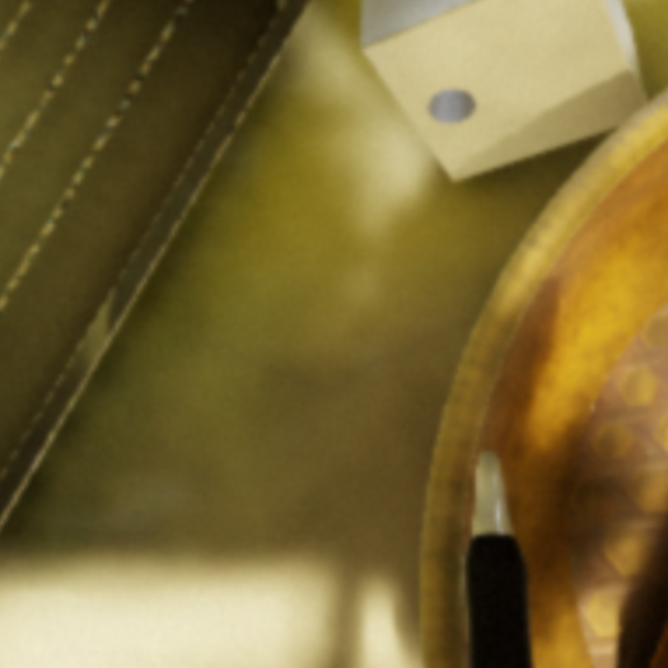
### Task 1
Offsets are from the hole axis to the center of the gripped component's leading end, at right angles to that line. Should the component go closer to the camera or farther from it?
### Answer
Farther
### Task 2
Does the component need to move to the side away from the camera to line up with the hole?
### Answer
Yes
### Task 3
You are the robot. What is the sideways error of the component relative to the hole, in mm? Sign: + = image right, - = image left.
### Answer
+3 mm
